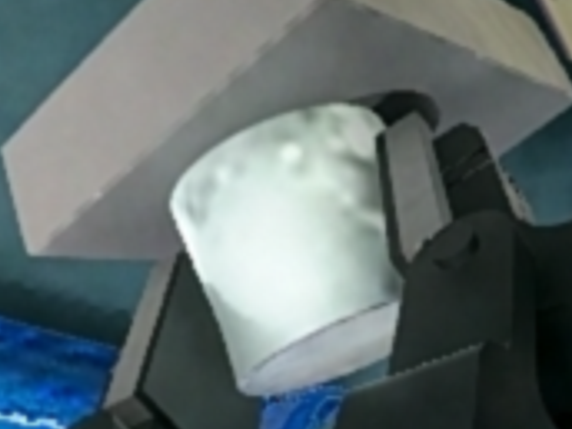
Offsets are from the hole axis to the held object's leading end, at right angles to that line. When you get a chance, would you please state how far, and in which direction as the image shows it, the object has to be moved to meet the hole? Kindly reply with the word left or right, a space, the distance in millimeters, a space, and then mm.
right 9.1 mm
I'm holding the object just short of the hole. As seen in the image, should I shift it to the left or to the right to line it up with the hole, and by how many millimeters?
To the right, 9.1 mm
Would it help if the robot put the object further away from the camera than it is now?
Yes
